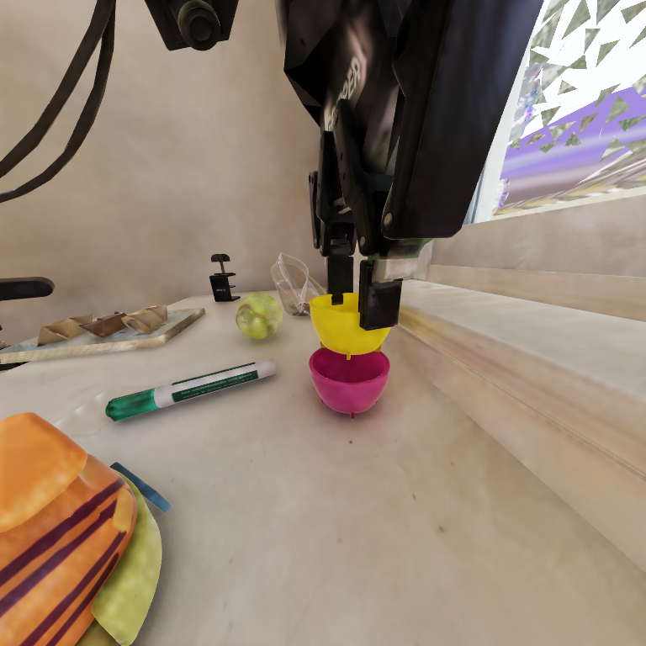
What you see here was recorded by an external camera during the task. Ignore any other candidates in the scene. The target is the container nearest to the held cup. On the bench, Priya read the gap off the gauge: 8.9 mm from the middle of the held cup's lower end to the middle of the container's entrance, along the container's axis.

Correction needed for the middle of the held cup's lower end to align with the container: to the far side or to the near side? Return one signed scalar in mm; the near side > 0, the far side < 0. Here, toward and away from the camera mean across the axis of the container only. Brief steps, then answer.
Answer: Leading end at (350, 345), container at (348, 359)
Gap along the axis ≈ 8.9 mm
Pushed straight in, it lands at (350, 355)
Its miss has a component of 3.8 px to the far side
Scale that way ≈ 0.67 px/mm
Offset = 3.8 / 0.67 = 5.7 mm
Final answer: 5.7
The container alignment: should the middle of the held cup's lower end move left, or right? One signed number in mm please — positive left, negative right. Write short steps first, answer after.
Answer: Leading end at (350, 345), container at (348, 359)
Gap along the axis ≈ 8.9 mm
Pushed straight in, it lands at (350, 355)
Its miss has a component of 1.7 px right
Scale that way ≈ 1.33 px/mm
Offset = 1.7 / 1.33 = 1.3 mm
Final answer: 1.3
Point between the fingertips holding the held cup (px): (354, 317)
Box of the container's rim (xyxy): [312, 343, 386, 382]
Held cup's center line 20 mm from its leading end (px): (351, 320)
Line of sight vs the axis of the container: 59°
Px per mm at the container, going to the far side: 0.7
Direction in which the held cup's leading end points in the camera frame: [0.01, 0.94, 0.34]
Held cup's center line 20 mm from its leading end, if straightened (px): (350, 320)
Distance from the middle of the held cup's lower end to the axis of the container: 5.7 mm
